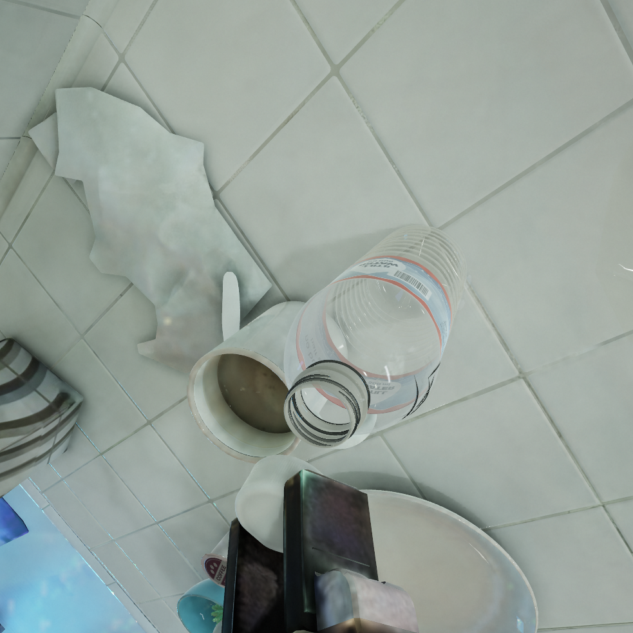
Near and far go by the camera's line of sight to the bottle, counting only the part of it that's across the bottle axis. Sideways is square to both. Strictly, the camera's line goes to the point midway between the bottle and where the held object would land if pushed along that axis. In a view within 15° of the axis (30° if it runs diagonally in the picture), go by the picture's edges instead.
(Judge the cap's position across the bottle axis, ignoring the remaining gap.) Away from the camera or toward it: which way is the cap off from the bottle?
away
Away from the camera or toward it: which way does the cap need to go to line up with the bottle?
toward
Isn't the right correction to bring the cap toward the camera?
Yes
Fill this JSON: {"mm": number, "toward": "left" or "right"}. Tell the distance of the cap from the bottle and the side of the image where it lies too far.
{"mm": 5.6, "toward": "right"}
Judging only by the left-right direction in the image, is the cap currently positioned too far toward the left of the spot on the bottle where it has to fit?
No
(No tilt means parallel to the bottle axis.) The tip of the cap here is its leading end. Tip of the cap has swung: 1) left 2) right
1
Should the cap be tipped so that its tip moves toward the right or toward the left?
Its tip should move toward the right.
